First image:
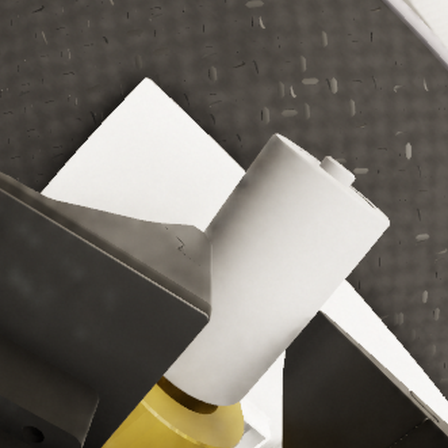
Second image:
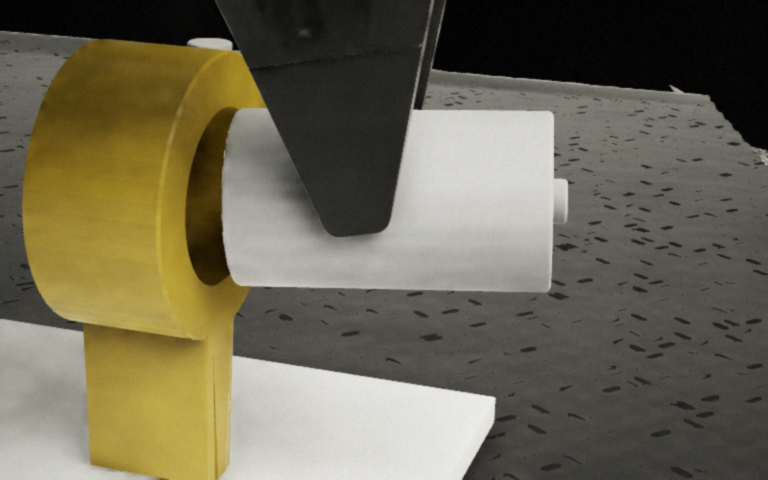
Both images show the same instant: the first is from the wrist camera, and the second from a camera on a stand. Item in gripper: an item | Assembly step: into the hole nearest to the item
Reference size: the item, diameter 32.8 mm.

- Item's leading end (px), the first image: (192, 360)
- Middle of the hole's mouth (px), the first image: (174, 360)
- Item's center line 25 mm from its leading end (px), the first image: (248, 287)
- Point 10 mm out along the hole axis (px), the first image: (201, 336)
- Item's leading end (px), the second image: (236, 197)
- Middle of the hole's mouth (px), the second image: (222, 196)
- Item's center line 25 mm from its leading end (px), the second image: (369, 199)
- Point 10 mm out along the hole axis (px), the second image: (272, 202)
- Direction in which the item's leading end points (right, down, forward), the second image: [-1.00, -0.02, 0.10]
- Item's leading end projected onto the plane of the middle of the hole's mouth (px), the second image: (217, 194)
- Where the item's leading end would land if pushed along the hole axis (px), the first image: (181, 369)

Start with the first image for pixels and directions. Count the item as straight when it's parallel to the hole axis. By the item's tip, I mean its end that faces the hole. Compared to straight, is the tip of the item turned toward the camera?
No

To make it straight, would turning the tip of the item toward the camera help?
Yes

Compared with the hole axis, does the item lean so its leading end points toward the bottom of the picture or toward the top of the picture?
Down

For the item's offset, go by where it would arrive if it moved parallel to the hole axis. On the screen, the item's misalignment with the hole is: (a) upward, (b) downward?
(b) downward

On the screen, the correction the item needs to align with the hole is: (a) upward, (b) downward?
(a) upward

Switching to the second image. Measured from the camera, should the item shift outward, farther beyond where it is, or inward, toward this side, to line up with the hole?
Outward

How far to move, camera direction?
3 mm away from the camera.
